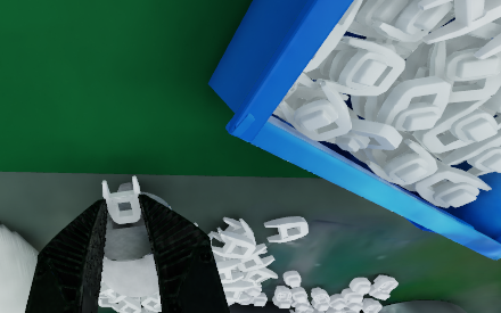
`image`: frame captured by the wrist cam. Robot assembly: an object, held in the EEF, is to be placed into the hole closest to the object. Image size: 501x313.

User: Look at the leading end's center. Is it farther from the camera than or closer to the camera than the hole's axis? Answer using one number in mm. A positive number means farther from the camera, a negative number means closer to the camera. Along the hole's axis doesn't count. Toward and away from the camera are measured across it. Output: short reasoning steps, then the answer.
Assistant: Leading end at (127, 220), hole at (128, 221)
Gap along the axis ≈ 2.3 mm
Pushed straight in, it lands at (128, 222)
Its miss has a component of 1.7 px closer to the camera
Scale that way ≈ 1.11 px/mm
Offset = 1.7 / 1.11 = 1.5 mm
So: -1.5
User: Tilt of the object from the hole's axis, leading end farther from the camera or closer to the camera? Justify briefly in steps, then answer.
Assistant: If it were straight, the object would be seen about 45° from end-on
It's seen about 54° from end-on
Its back end leans 54 - 45 = 9° farther from the camera, so its leading end points closer to the camera
So: closer
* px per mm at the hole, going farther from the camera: 1.1
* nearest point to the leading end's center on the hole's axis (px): (127, 218)
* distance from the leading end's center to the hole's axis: 1.6 mm
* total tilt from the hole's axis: 9°
